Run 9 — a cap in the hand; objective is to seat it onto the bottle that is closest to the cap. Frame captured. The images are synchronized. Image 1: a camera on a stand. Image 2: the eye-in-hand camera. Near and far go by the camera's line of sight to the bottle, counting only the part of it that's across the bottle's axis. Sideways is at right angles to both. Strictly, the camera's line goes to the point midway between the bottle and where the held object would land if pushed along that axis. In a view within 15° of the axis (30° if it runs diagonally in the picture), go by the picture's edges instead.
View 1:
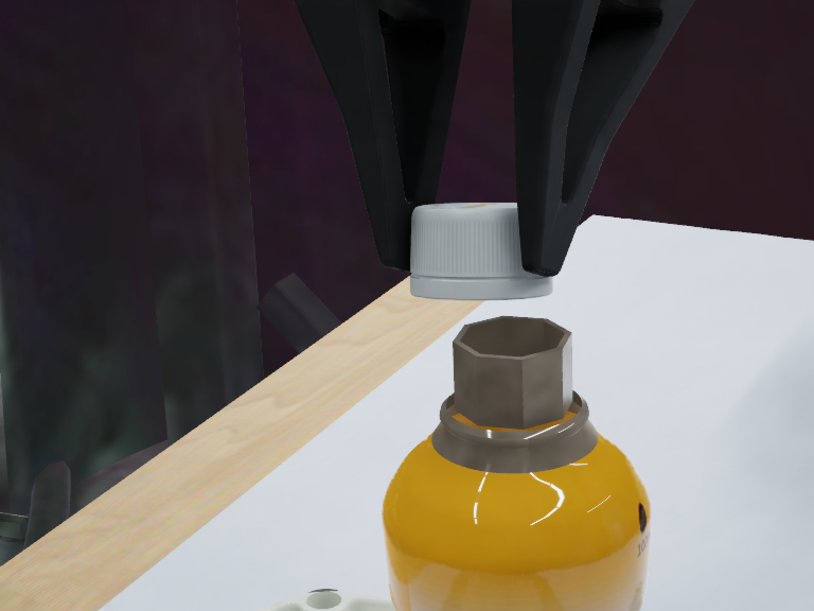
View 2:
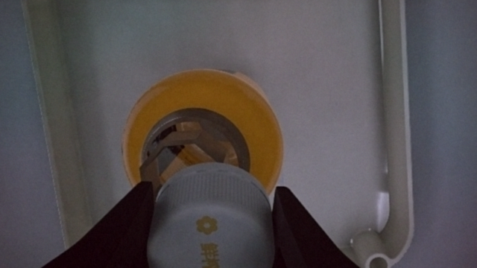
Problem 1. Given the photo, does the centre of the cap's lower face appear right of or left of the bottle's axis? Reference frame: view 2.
right
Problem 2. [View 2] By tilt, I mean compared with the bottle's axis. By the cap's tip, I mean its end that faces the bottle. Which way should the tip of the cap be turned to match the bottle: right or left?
Right
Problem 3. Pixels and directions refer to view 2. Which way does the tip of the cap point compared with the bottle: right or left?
Left
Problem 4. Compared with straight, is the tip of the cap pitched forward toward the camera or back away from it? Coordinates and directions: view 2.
The tip is pitched forward toward the camera.
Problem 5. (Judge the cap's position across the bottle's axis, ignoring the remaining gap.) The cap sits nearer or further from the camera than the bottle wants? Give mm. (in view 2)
Further, 2.1 mm.
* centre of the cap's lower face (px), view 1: [481, 293]
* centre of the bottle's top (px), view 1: [512, 336]
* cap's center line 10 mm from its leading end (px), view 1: [481, 248]
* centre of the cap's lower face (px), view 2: [213, 212]
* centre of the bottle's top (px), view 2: [183, 181]
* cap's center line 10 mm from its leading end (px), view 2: [212, 235]
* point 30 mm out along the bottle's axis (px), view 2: [159, 220]
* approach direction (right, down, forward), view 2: [0.06, -0.17, 0.98]
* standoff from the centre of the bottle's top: 6.6 mm
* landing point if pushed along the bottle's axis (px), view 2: [215, 204]
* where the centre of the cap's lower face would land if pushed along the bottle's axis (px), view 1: [482, 322]
